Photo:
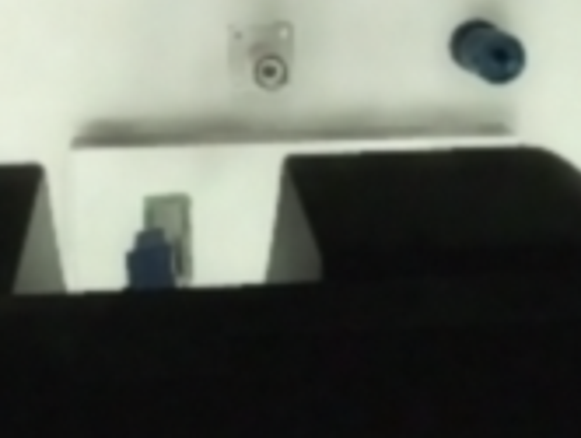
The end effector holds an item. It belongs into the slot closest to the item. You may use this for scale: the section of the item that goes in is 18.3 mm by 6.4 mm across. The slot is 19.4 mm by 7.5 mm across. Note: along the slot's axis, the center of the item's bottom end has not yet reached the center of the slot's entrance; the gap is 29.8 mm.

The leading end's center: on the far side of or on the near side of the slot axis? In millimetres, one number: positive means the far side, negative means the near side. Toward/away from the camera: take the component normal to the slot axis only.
-8.9

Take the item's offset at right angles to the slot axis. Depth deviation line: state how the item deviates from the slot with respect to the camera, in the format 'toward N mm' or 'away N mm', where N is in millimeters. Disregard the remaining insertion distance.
toward 8.9 mm

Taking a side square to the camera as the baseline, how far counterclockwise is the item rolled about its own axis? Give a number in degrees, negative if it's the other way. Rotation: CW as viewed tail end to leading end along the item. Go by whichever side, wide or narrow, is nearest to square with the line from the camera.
+8.4

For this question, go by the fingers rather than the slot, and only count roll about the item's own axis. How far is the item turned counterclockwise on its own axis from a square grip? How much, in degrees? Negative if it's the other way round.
+8.4
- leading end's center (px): (156, 270)
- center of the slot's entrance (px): (168, 239)
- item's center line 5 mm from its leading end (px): (156, 282)
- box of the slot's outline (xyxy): [153, 202, 183, 276]
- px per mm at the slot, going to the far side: 3.8
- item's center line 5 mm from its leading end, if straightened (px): (157, 283)
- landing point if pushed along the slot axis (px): (153, 207)
